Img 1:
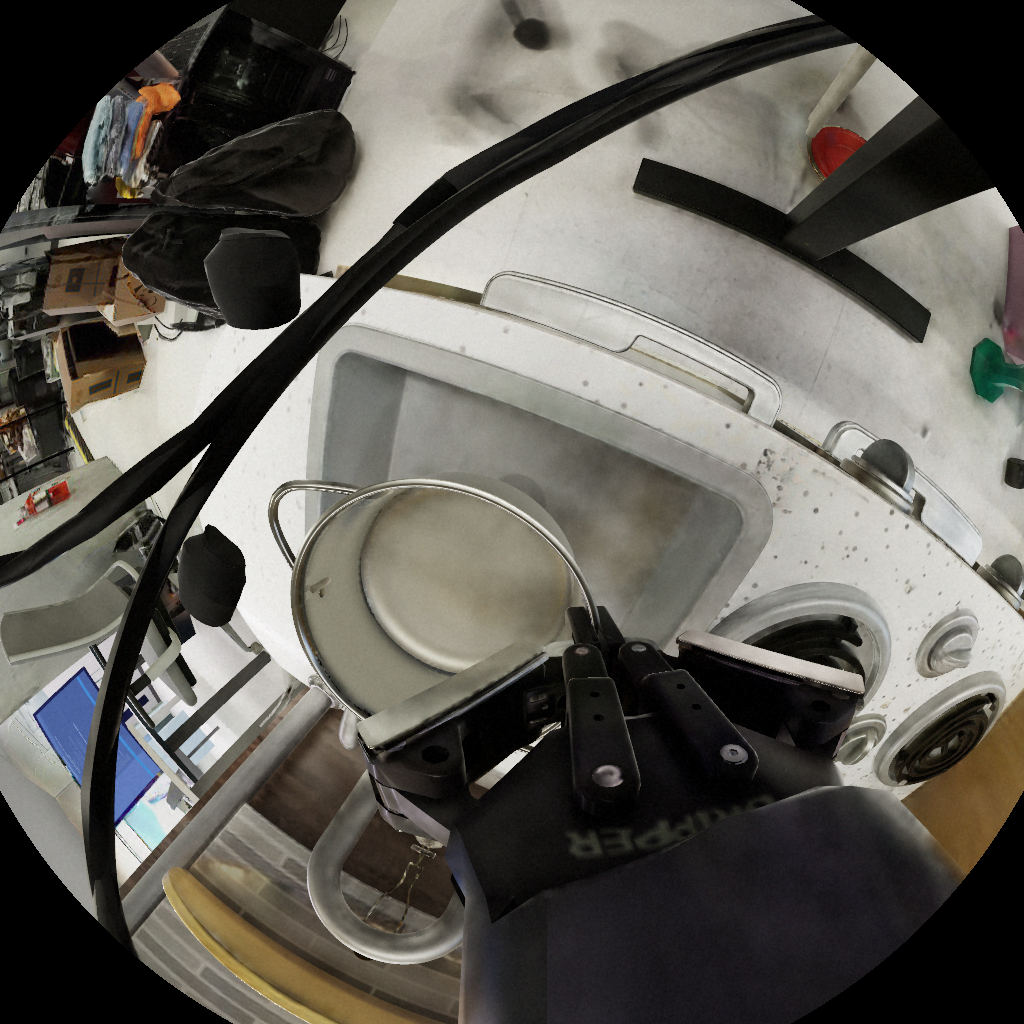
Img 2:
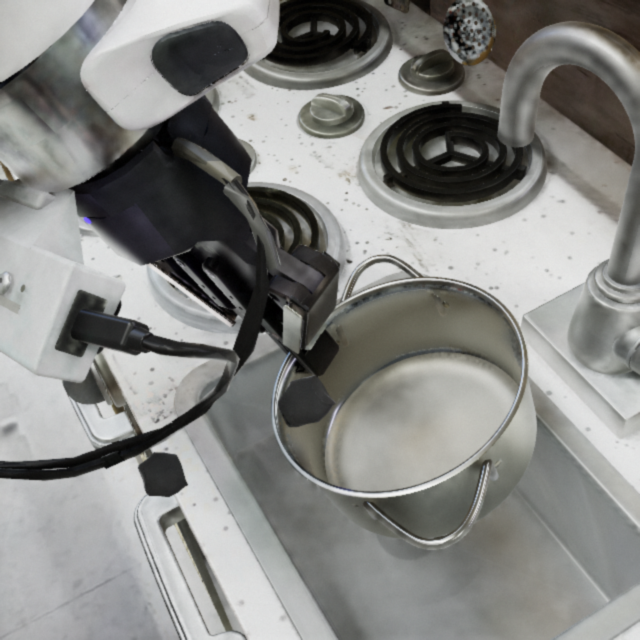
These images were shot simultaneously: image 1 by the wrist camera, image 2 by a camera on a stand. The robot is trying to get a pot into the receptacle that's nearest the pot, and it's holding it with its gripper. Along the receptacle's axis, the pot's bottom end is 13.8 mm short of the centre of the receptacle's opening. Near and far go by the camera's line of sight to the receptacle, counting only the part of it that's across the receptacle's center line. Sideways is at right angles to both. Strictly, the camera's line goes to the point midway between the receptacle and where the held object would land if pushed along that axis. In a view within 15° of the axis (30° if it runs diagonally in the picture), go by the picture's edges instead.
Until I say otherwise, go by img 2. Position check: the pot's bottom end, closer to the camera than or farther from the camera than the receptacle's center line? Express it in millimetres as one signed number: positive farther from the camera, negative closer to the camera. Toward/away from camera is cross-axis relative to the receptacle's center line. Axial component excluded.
7.1
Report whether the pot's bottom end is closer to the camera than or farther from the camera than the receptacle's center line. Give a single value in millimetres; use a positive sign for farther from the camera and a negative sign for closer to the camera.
7.1
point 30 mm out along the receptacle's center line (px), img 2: (406, 438)
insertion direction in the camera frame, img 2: [0.09, 0.65, 0.75]
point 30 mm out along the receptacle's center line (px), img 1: (456, 579)
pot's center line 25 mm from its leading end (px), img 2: (413, 418)
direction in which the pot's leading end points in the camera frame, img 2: [0.36, 0.63, 0.69]
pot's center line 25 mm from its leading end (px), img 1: (453, 603)
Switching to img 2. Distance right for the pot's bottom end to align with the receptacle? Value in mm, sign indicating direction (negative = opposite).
-11.0
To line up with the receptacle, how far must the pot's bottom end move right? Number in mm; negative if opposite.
-11.0
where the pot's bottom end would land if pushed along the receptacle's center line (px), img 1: (474, 568)
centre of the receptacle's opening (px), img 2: (406, 468)
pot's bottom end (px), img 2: (427, 443)
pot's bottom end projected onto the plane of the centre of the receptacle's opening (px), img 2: (427, 457)
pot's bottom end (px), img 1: (464, 581)
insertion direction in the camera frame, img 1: [0.32, -0.39, 0.86]
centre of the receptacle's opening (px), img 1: (480, 550)
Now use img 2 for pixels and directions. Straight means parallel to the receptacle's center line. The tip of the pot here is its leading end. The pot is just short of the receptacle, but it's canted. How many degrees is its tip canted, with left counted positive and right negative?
-16.2°
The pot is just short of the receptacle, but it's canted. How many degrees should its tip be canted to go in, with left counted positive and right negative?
+16.2°
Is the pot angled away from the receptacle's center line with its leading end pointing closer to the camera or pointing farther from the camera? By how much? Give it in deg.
0.3° closer
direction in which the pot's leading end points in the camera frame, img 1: [0.10, -0.24, 0.96]
